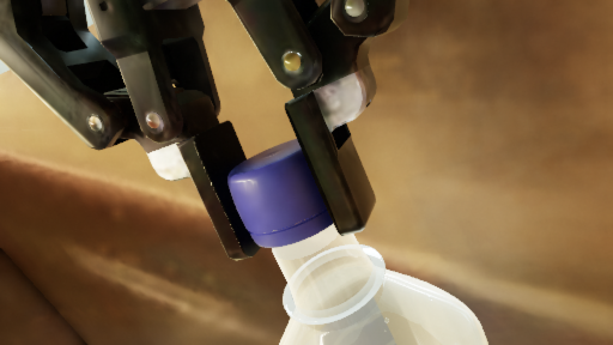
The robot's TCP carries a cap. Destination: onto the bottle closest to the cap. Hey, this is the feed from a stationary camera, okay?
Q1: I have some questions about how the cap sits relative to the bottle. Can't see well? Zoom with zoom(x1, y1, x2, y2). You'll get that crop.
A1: zoom(170, 130, 370, 330)
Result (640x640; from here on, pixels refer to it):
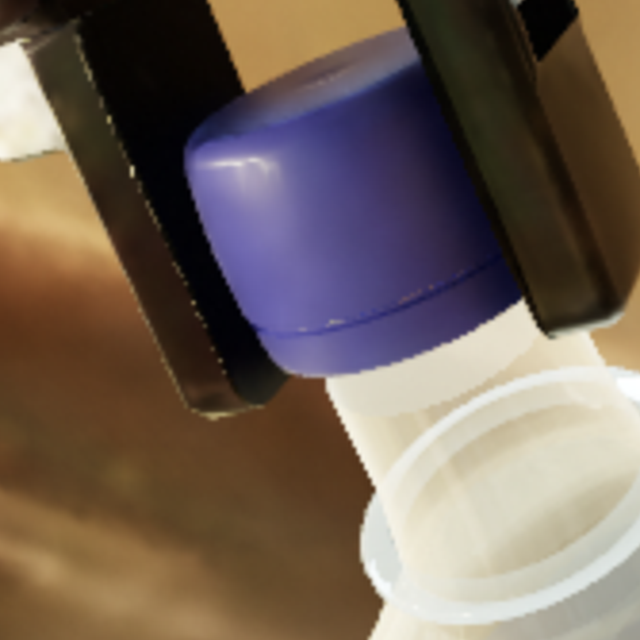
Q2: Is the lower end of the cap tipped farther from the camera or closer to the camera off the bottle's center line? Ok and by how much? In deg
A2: 9° closer
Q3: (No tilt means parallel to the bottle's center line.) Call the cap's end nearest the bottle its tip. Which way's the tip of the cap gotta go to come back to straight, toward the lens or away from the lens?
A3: Away
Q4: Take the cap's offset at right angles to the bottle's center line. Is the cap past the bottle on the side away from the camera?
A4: Yes
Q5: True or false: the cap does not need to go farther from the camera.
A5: True
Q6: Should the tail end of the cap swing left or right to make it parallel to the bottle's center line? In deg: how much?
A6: 4° left
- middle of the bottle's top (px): (440, 329)
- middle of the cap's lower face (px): (422, 296)
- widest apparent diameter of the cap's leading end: 324 px
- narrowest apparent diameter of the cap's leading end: 102 px
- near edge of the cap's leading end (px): (450, 346)
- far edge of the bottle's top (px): (414, 278)
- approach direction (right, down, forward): [0.41, 0.83, 0.37]
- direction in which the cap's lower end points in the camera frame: [0.38, 0.90, 0.22]
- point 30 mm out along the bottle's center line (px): (292, 44)
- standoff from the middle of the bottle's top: 2.9 mm
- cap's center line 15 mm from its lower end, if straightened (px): (350, 158)
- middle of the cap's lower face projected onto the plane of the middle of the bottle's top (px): (435, 321)
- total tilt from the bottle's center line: 10°
